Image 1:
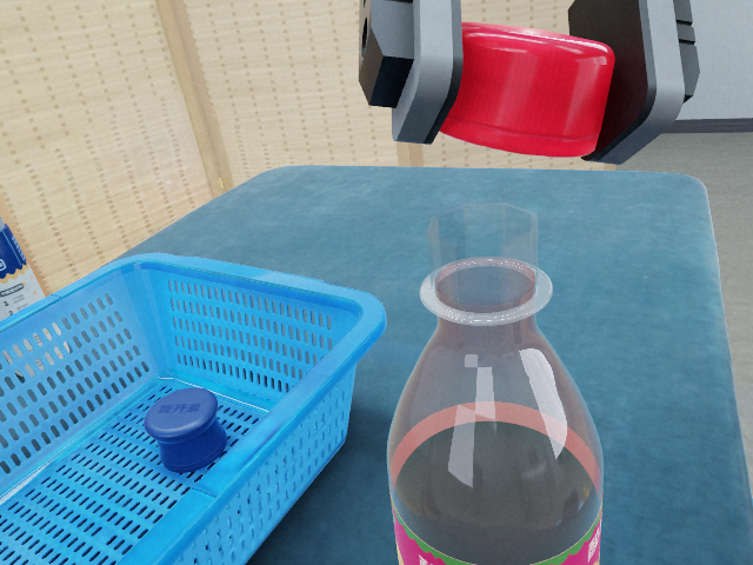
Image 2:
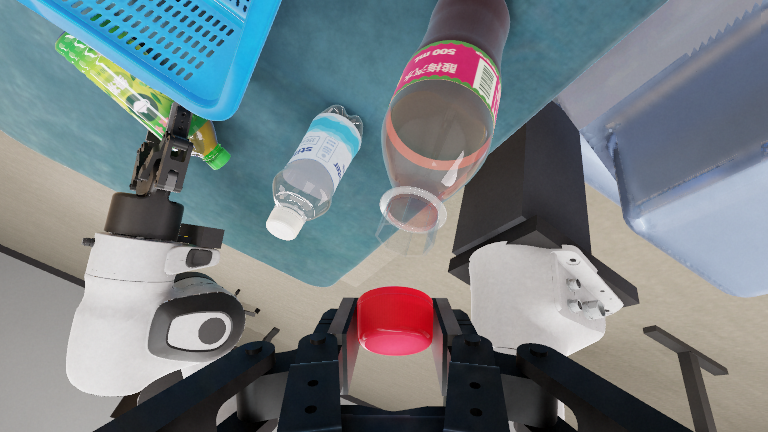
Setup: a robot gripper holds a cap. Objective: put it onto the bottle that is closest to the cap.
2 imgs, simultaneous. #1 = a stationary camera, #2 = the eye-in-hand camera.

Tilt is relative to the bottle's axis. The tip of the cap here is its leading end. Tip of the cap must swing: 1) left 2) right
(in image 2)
2
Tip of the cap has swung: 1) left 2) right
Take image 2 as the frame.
1
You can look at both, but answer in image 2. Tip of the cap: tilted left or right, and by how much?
Left by 14.6°
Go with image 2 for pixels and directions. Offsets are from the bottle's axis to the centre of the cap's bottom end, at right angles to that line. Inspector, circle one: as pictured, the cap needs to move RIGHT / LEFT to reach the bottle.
Left
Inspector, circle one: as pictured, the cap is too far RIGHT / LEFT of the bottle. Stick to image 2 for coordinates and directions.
Right
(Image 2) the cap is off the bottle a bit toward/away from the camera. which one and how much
away, 12.5 mm
